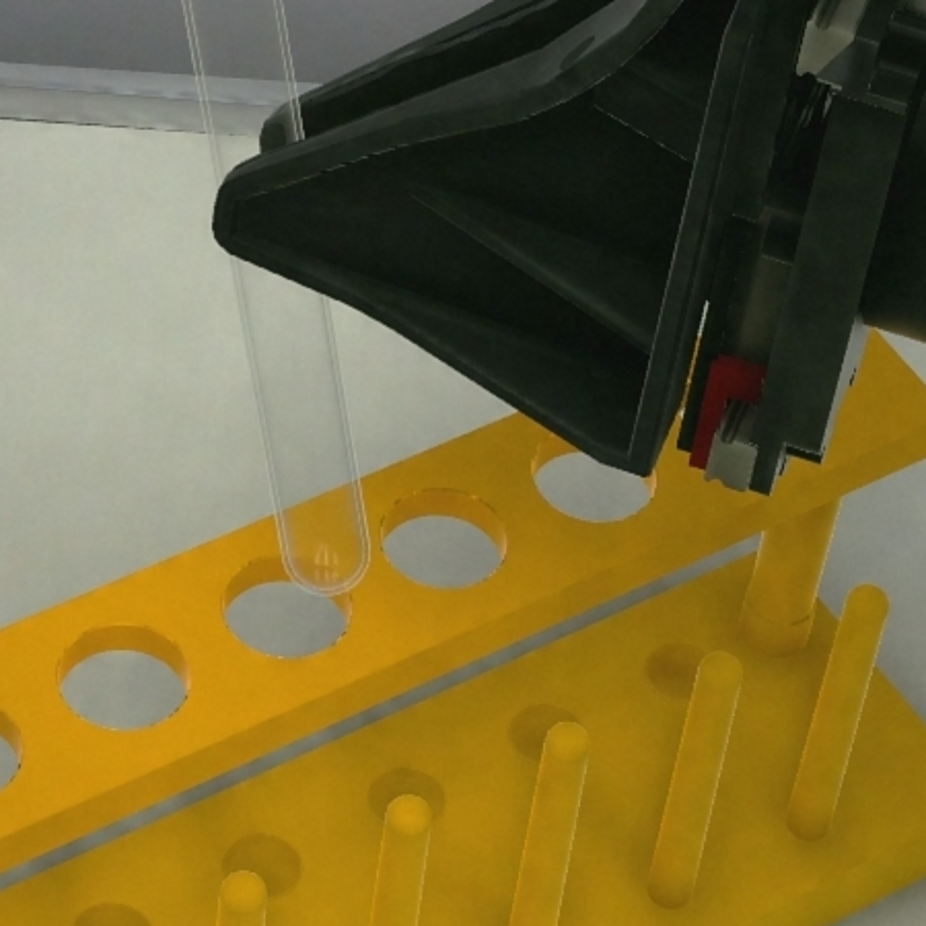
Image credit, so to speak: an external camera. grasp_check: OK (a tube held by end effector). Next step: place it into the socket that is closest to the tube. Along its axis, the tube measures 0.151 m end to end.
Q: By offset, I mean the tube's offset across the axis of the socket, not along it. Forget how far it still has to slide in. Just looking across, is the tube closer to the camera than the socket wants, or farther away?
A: closer
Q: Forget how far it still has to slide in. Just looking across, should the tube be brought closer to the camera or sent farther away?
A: farther away
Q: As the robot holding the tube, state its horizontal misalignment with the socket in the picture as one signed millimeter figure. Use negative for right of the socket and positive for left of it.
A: -7.3 mm
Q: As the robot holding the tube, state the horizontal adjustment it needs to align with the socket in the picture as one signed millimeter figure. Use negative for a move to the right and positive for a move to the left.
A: +7.3 mm
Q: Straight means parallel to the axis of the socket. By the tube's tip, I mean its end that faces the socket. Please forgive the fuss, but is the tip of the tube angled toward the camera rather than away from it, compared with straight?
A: Yes
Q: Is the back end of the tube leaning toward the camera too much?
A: No
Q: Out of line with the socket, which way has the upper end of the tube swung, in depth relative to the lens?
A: Away from the lens
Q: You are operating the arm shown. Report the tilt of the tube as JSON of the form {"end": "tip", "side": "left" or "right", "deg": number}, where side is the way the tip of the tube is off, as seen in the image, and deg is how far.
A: {"end": "tip", "side": "right", "deg": 12.4}
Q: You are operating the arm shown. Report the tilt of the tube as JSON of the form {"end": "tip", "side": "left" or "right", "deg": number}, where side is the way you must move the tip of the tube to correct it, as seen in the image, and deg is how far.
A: {"end": "tip", "side": "left", "deg": 12.4}
